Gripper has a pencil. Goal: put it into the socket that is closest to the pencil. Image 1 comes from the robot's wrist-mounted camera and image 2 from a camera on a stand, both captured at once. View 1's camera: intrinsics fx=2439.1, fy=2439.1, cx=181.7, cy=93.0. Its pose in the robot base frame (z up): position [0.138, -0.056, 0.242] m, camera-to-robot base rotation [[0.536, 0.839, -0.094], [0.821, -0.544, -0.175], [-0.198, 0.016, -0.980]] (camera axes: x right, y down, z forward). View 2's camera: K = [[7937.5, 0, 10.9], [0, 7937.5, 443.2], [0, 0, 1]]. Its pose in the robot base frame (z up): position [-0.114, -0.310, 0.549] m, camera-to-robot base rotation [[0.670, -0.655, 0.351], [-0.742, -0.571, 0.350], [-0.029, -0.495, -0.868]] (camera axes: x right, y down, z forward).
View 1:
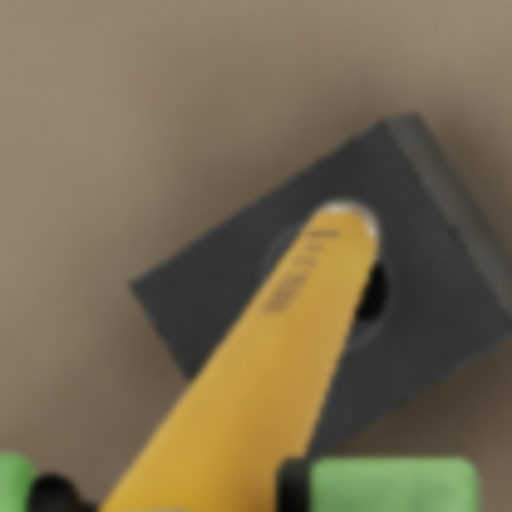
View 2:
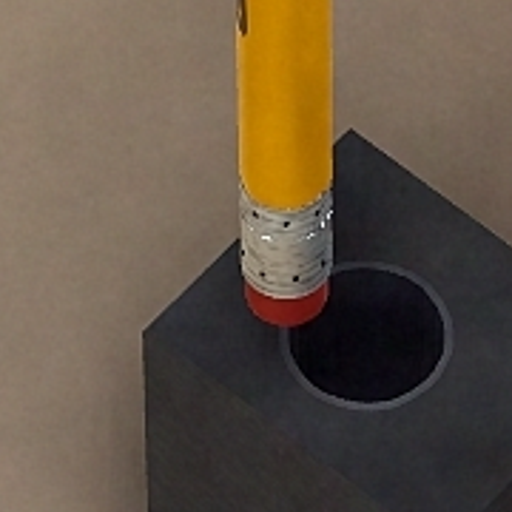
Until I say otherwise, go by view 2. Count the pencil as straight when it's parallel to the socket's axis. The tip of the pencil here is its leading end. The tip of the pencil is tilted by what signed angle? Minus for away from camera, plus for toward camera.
+5°

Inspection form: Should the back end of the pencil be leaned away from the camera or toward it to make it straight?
The back end should be leaned 5° toward the camera.

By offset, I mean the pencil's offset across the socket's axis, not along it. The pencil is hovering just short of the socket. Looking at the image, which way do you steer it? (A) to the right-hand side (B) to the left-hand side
A

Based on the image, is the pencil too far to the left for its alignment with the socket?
Yes

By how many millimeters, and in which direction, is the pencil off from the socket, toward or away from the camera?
1 mm away from the camera

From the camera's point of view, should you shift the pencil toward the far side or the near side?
The near side
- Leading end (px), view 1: (345, 232)
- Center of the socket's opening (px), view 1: (326, 286)
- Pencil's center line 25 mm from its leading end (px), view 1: (333, 256)
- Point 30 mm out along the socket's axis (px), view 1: (281, 316)
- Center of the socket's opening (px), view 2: (366, 335)
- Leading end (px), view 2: (286, 296)
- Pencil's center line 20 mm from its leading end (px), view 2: (285, 148)
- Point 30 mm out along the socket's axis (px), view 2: (370, 141)
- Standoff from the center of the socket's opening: 5 mm
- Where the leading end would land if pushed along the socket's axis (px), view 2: (286, 325)
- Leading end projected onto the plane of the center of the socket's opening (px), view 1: (351, 229)

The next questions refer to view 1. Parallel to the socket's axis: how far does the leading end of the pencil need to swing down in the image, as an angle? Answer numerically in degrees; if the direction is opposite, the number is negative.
1

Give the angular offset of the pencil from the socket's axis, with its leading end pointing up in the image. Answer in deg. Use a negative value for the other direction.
1

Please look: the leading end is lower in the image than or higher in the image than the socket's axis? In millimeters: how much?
6 mm higher

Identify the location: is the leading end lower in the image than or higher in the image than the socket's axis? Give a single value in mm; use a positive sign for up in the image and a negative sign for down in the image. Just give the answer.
6
